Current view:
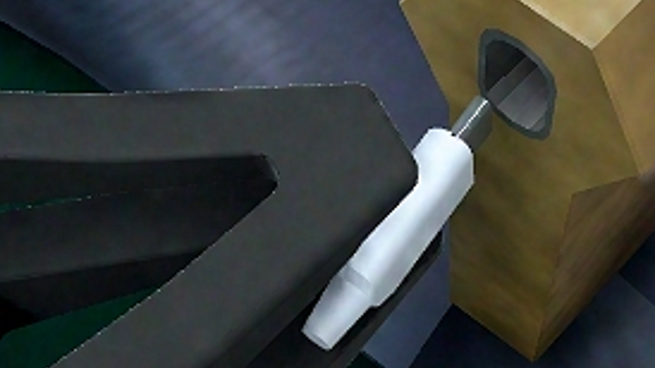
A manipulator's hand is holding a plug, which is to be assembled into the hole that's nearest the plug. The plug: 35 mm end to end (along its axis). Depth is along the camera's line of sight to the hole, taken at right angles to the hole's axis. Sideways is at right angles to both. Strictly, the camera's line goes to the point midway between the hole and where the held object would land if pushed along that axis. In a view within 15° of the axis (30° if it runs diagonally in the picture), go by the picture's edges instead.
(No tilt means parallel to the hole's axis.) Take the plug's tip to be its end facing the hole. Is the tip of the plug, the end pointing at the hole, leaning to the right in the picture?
No
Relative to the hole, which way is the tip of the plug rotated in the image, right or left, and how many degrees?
Left, 7.6 degrees
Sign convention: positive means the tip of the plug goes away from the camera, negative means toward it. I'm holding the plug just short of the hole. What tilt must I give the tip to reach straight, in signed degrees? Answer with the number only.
1.7
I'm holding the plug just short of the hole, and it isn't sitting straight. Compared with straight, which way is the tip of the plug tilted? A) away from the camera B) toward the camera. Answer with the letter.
B
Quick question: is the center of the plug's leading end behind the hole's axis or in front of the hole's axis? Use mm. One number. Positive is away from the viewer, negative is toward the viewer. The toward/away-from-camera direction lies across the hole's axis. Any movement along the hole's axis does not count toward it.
5.7
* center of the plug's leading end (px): (483, 114)
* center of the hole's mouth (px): (515, 86)
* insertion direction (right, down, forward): [0.66, -0.68, 0.33]
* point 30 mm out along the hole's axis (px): (343, 258)
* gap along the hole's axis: 2.9 mm
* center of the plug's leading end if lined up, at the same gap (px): (500, 101)
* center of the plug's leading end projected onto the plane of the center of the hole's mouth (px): (498, 99)
